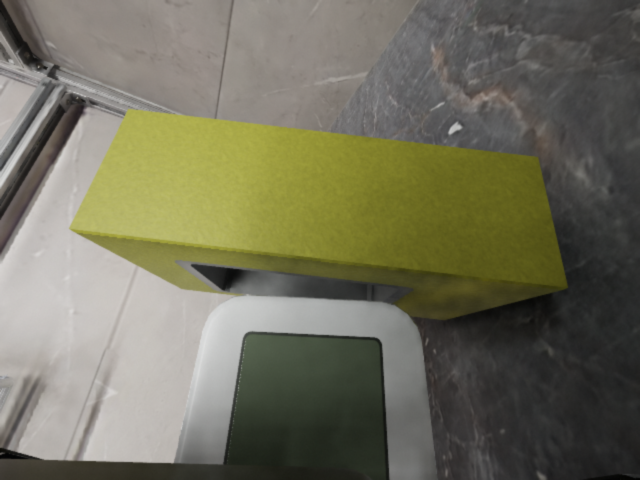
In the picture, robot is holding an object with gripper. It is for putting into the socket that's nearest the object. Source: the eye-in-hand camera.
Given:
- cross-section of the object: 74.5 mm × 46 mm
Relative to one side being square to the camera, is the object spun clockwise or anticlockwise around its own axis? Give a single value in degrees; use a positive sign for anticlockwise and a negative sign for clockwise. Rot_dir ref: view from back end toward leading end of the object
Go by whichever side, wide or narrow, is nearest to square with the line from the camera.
-1

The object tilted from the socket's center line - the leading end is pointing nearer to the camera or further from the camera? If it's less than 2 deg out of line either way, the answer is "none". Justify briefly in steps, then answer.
Leading end at [313, 310]
50 mm back along its center line: [306, 456]
If it were straight, that would be at [297, 452]
The difference has a component of 3.5 px nearer to the camera
At about 0.94 px/mm, that's 3.5 / 0.94 = 3.7 mm
Its back end leans asin(3.7 / 50) = 4° that way, so its leading end points further from the camera
Answer: further
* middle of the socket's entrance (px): [296, 290]
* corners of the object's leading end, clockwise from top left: [229, 291], [399, 300], [373, 323], [252, 317]
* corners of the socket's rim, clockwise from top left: [187, 263], [401, 288], [372, 308], [223, 291]
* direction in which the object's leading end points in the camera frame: [0.04, -0.89, 0.45]
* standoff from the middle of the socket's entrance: 7.3 mm
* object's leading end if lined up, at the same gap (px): [293, 307]
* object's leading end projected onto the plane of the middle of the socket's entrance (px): [315, 293]
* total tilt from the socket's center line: 6 deg
